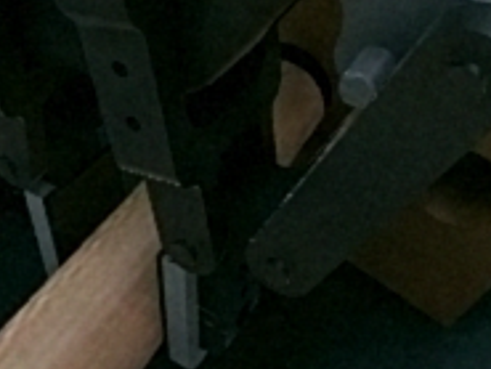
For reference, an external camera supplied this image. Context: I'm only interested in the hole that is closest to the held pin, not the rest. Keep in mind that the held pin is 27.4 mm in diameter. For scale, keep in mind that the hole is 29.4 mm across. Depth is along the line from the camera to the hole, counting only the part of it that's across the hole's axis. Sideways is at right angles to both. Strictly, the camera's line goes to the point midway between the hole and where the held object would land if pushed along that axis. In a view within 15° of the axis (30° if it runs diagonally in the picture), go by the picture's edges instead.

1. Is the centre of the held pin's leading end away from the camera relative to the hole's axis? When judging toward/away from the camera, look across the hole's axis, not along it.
Yes

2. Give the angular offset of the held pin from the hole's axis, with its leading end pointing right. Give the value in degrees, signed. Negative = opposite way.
-3

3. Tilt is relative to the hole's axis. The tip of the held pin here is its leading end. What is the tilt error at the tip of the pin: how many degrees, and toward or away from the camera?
3° toward the camera

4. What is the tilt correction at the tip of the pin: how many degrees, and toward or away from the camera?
3° away from the camera

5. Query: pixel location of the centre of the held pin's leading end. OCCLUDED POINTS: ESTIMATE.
(285, 94)

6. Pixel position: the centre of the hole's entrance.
(289, 84)

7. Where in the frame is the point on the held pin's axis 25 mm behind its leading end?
(246, 142)

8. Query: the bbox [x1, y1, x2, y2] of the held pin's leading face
[248, 56, 325, 129]

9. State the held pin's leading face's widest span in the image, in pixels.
87

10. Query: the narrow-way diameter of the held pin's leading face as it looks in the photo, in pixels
60

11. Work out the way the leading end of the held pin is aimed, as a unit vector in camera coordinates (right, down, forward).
[0.48, -0.55, 0.69]

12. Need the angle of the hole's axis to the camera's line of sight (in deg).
41

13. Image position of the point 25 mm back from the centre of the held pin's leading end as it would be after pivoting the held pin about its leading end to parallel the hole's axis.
(245, 136)

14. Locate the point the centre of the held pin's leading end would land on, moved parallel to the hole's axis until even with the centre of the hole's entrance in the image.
(288, 92)

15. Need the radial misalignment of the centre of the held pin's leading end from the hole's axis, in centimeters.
0.3
